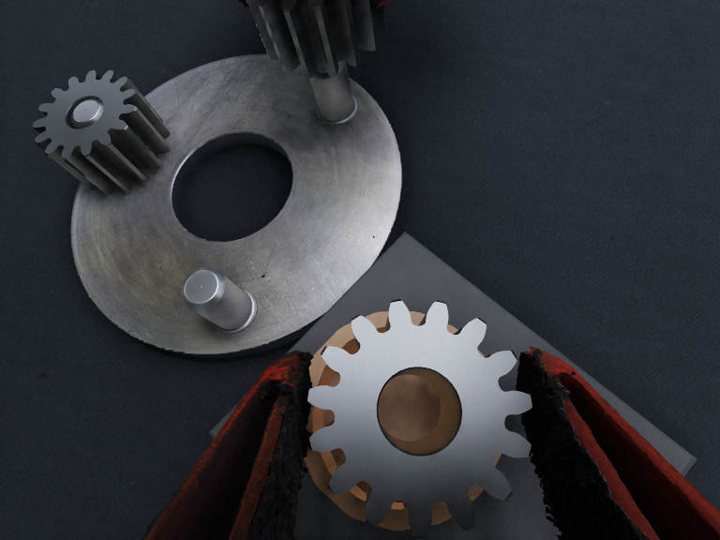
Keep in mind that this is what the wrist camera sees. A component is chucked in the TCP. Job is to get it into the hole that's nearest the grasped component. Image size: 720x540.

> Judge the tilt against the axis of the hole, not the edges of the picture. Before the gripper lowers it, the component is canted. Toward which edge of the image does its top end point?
Right
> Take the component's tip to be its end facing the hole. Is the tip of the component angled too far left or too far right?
Too far left
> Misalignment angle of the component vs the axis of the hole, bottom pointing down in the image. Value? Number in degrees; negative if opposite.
-6
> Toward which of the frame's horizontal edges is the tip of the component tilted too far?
Toward the top edge
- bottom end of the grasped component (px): (408, 407)
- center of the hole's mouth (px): (396, 411)
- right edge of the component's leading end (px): (497, 405)
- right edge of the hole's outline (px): (486, 410)
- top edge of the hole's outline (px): (394, 325)
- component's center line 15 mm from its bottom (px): (414, 408)
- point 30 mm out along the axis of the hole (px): (388, 400)
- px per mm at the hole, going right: 3.7
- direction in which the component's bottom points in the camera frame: [0.02, 0.27, 0.96]
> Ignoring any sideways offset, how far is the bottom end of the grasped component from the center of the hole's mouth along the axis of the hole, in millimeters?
Hard to tell from nearly end-on: about 14 to 28 mm. A look from the side would settle it.
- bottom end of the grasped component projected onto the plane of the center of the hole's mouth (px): (410, 412)
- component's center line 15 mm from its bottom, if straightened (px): (405, 401)
